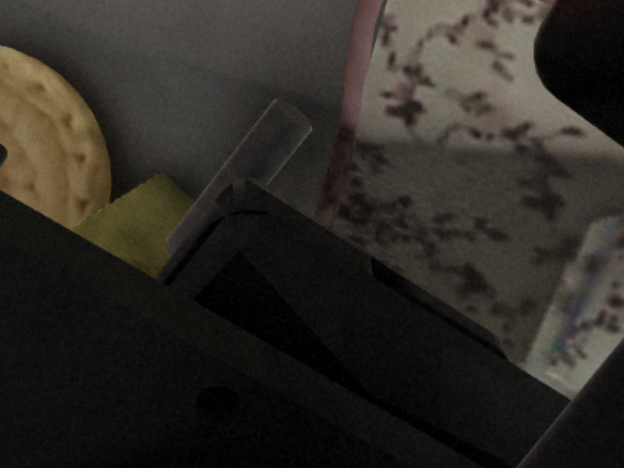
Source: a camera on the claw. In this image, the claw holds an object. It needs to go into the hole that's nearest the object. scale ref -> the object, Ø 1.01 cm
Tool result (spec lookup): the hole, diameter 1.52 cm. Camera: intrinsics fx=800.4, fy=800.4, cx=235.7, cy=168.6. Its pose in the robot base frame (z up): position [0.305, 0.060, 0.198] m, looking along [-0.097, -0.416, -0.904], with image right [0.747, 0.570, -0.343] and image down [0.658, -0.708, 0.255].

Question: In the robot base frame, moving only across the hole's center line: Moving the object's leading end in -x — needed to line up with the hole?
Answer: Yes
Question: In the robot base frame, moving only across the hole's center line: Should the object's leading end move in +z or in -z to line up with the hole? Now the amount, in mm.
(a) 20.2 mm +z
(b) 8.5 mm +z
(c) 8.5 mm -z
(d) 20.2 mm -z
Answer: b
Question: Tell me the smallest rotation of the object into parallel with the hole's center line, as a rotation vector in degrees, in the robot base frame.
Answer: [1, 0, -1]
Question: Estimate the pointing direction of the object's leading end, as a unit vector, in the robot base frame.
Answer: [0.02, -1.00, 0.02]
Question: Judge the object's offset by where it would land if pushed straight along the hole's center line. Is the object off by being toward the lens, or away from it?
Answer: Away from the lens, 8.1 mm.
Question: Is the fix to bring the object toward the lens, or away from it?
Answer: Toward the lens, 8.1 mm.
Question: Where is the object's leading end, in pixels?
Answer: (180, 257)
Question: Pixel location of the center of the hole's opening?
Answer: (137, 282)
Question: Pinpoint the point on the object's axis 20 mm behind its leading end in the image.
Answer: (228, 196)
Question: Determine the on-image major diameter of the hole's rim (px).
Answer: 67
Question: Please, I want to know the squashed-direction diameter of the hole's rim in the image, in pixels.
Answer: 39
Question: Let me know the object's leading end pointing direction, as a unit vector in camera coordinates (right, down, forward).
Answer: [-0.57, 0.72, 0.40]
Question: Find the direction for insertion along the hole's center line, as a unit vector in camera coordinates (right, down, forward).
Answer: [-0.57, 0.71, 0.42]
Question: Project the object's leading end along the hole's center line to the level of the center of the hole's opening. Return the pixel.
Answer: (163, 277)
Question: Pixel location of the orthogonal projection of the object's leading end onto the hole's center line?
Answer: (154, 261)
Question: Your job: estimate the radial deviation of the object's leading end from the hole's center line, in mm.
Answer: 9.0
